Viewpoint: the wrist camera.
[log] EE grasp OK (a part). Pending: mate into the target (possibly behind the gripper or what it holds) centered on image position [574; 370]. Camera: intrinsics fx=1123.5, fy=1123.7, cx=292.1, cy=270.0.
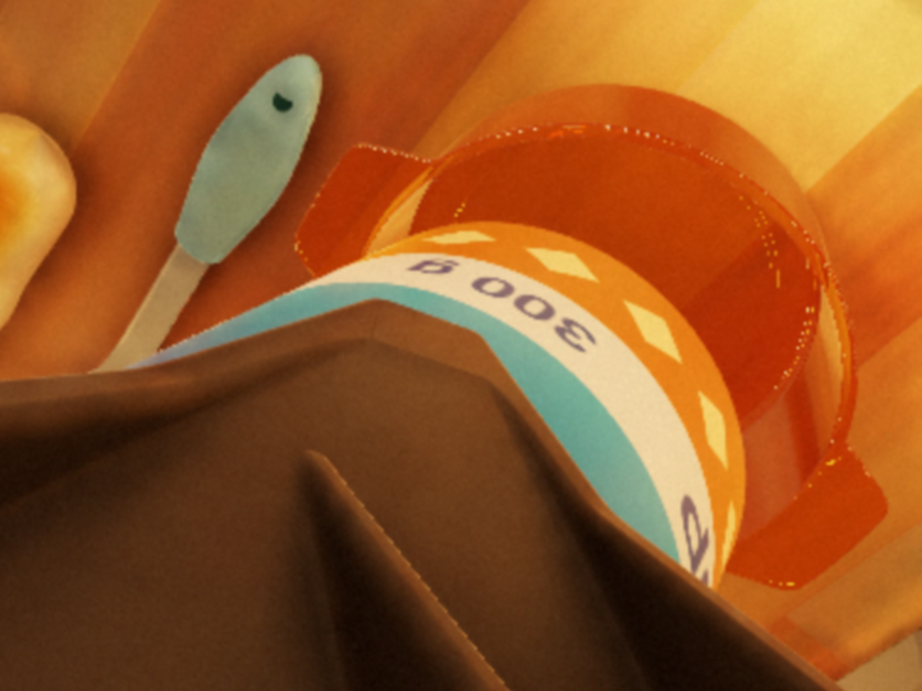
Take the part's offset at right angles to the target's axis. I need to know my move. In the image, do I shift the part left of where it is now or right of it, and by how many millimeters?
Right of it, 6.7 mm

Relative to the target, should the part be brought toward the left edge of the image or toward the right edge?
It should be brought toward the right edge.

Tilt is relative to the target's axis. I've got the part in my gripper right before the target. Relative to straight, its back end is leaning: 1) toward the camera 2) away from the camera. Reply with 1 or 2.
1

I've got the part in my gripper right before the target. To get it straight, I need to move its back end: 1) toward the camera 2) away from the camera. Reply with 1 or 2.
2

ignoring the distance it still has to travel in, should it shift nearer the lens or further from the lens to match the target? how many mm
further from the lens, 2.7 mm

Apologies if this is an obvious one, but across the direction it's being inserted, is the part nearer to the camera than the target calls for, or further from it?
nearer

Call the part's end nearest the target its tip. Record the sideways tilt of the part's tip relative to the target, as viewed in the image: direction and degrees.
Right, 11°

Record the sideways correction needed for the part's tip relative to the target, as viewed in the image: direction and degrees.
Left, 11°
